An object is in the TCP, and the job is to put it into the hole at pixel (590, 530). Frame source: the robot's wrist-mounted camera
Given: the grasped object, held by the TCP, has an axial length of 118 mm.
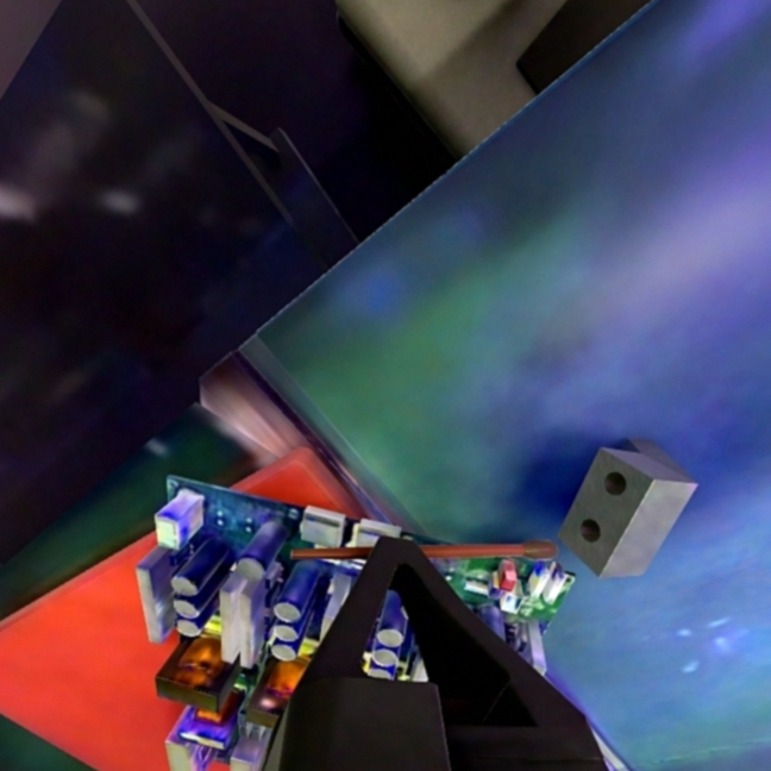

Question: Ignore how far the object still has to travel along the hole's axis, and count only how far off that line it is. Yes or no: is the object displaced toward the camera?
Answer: Yes

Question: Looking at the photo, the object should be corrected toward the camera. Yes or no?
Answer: No

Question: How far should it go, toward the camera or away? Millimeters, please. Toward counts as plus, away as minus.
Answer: -4.8 mm

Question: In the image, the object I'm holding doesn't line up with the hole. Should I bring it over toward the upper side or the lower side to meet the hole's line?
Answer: upper
